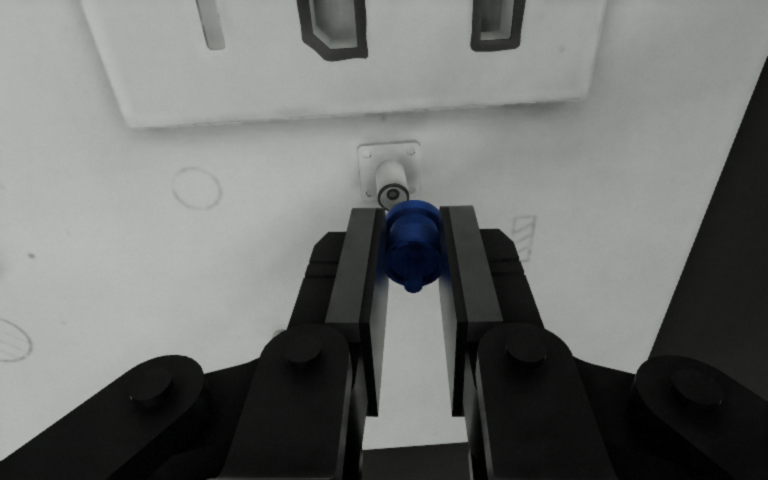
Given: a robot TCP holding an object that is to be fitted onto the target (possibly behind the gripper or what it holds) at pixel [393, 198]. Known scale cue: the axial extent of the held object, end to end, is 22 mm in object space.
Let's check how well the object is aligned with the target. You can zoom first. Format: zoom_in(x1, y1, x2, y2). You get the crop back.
zoom_in(330, 160, 490, 320)
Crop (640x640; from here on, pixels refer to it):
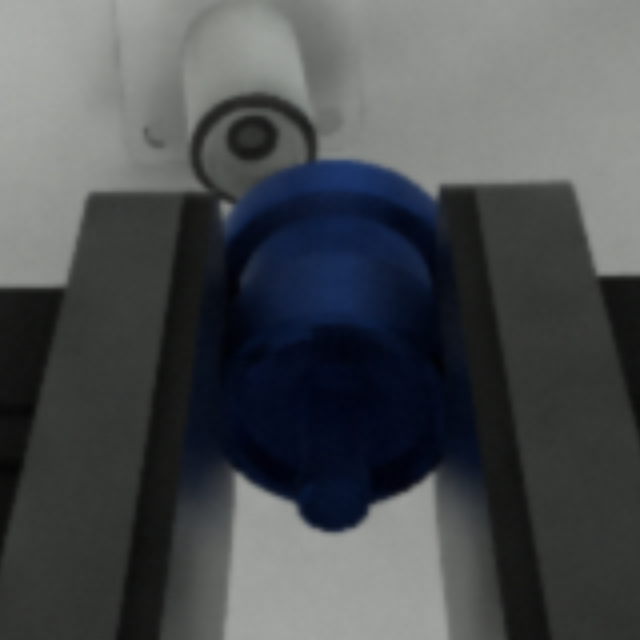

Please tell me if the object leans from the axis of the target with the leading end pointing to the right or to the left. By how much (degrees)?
Right, 6°

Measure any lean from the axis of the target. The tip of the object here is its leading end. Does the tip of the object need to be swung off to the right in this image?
No.

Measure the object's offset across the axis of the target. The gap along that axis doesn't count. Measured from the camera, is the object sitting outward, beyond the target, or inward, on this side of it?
Outward

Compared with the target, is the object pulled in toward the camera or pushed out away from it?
Pushed out

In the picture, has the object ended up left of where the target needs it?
No

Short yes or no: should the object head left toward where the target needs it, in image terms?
Yes

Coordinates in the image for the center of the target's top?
[254, 154]

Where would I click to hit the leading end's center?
[335, 258]

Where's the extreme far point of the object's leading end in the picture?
[350, 355]

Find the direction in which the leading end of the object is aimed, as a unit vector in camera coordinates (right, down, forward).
[0.05, -0.59, 0.81]

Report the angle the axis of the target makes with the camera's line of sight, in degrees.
29°

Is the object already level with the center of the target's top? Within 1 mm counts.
No

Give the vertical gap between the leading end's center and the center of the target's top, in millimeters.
12.9 mm

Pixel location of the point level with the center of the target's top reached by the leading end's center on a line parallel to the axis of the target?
[315, 154]

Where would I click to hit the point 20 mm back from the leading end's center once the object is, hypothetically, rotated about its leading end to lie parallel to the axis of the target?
[376, 468]
